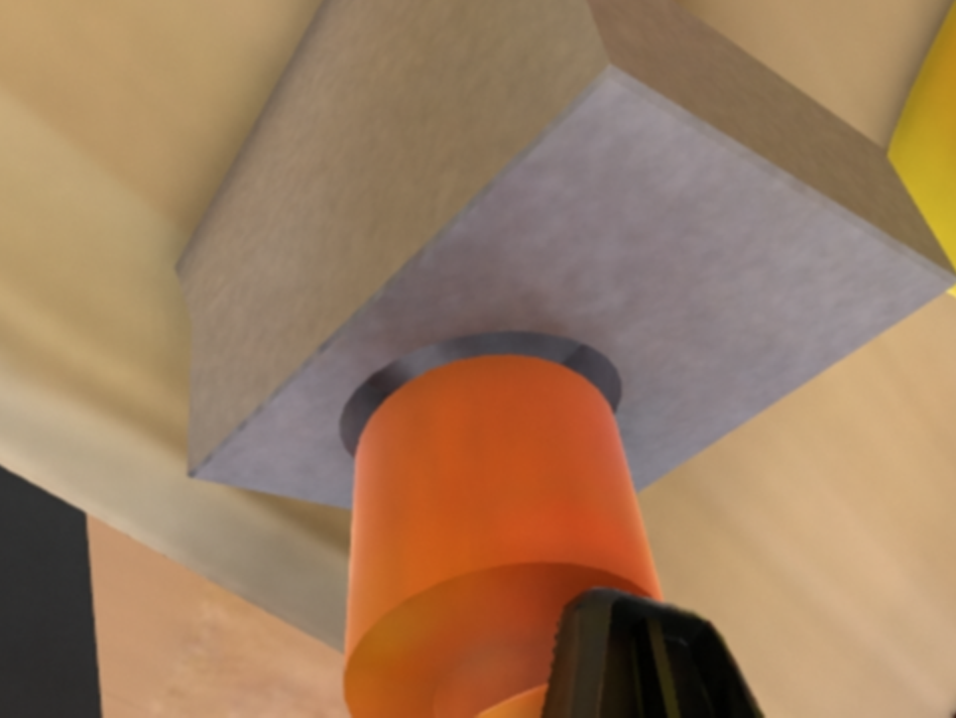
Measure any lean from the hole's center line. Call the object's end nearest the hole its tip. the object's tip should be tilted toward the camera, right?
yes

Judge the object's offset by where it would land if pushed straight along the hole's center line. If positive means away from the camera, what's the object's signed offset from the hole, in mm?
-2 mm

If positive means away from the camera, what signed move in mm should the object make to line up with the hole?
+2 mm
